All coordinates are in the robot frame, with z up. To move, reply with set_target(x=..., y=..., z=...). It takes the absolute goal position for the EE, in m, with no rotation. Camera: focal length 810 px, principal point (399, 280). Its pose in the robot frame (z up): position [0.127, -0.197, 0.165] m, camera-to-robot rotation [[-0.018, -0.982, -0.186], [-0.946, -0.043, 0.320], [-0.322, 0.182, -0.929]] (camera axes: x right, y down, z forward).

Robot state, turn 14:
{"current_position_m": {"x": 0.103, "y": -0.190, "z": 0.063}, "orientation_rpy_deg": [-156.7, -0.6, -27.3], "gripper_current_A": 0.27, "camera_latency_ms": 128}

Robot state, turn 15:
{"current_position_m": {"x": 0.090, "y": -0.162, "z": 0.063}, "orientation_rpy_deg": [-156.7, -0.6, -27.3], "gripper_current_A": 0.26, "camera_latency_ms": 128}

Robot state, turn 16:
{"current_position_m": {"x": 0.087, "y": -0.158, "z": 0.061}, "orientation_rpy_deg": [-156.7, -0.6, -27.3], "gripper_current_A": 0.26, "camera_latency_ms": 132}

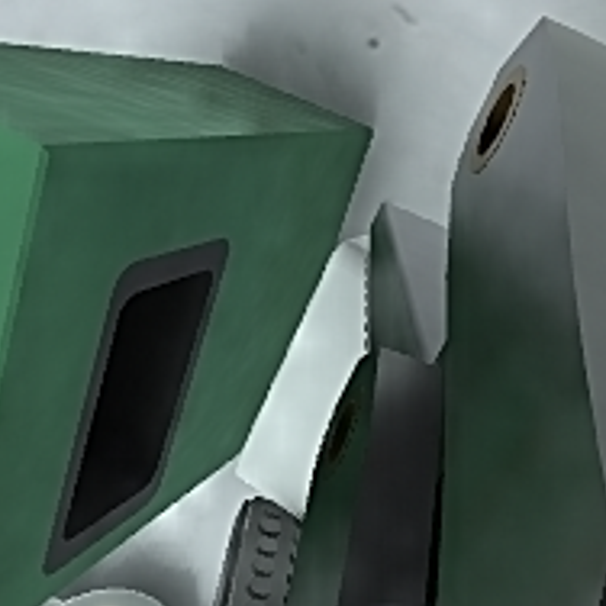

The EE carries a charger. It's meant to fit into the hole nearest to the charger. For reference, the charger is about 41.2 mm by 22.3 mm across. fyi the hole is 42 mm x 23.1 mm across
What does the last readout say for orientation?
[-156.7, -0.6, -27.3]
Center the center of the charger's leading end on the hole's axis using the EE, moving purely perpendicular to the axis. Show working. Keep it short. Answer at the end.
Now at {"x": 0.087, "y": -0.158, "z": 0.061}
Move by {"x": -0.015, "y": 0.006, "z": 0.011}
x: 0.087 - 0.015 = 0.072
y: -0.158 + 0.006 = -0.152
z: 0.061 + 0.011 = 0.072
Answer: set_target(x=0.072, y=-0.152, z=0.072)
